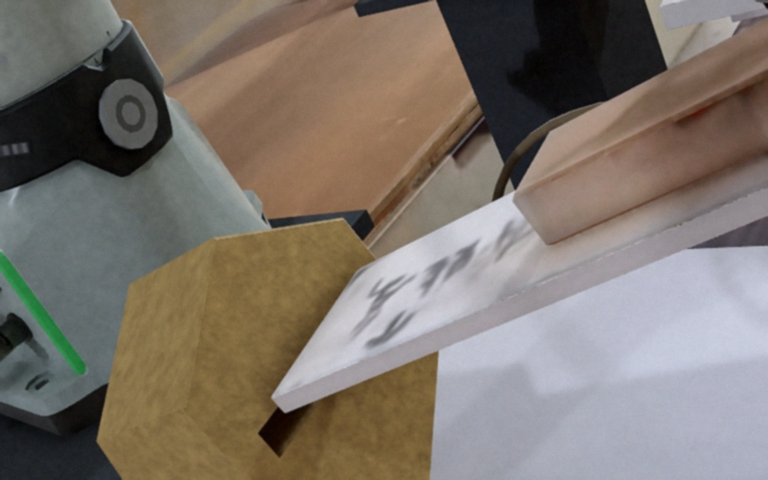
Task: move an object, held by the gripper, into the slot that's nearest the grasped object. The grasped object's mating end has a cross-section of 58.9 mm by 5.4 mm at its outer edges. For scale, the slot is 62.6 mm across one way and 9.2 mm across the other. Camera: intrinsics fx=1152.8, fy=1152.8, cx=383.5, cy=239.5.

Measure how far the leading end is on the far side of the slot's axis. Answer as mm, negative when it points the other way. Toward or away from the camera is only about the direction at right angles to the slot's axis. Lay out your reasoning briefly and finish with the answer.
Leading end at (321, 337), slot at (326, 368)
Gap along the axis ≈ 4.7 mm
Pushed straight in, it lands at (311, 341)
Its miss has a component of 4.4 px towards the camera
Scale that way ≈ 2.69 px/mm
Offset = 4.4 / 2.69 = 1.6 mm
Final answer: -1.6
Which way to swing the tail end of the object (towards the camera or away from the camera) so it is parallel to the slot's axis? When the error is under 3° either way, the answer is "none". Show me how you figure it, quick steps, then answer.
If it were straight, the object would be seen about 41° from end-on
It's seen about 45° from end-on
Its tail end leans 45 - 41 = 4° away from the camera, so its leading end points towards the camera
Final answer: towards
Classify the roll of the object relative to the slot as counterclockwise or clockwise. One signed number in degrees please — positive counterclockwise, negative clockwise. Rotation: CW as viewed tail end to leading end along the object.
+1
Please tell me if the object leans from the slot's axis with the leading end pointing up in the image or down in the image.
down
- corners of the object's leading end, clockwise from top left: (357, 269), (368, 283), (280, 414), (267, 399)
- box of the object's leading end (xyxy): [267, 269, 368, 414]
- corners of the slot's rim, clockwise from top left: (367, 289), (385, 311), (279, 458), (257, 433)
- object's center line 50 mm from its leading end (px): (450, 279)
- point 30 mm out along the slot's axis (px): (395, 342)
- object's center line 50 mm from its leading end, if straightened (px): (443, 288)
